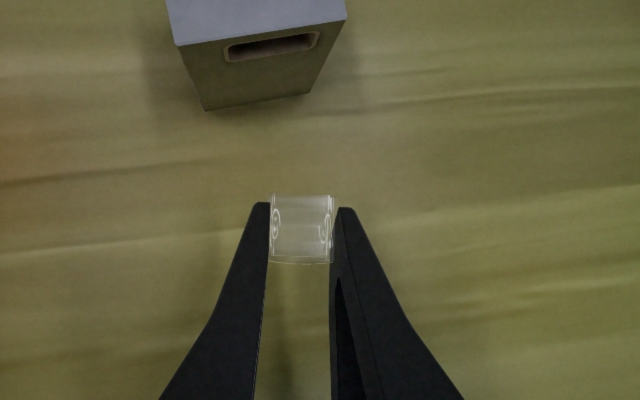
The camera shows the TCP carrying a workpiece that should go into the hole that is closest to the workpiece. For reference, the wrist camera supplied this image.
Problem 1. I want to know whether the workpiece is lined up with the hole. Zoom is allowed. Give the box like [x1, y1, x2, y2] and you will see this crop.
[140, 0, 470, 330]
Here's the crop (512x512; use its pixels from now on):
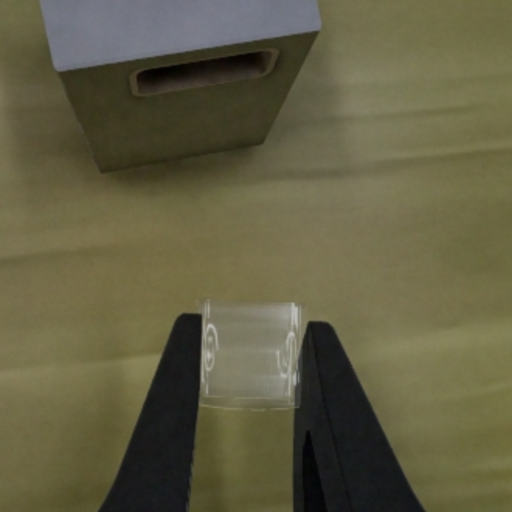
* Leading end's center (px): [250, 304]
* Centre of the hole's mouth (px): [204, 73]
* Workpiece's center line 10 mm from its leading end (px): [248, 369]
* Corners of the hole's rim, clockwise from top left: [135, 71], [274, 48], [264, 75], [138, 95]
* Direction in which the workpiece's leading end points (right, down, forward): [0.02, -0.99, 0.17]
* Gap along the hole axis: 35.8 mm
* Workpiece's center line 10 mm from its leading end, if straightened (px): [264, 368]
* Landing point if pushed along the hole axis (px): [201, 75]
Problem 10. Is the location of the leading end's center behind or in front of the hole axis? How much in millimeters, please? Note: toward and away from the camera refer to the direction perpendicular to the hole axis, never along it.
0.8 mm behind
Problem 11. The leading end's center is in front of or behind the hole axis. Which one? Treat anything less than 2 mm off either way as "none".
none
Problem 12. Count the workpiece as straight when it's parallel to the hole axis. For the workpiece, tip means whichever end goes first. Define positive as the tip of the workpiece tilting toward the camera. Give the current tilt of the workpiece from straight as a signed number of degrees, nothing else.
-10
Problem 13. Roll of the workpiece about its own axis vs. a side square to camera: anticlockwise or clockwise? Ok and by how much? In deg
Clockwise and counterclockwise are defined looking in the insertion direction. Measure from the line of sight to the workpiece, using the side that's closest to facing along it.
5° clockwise
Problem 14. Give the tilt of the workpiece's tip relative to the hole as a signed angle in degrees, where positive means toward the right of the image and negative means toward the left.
+14°
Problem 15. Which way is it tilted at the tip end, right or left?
right
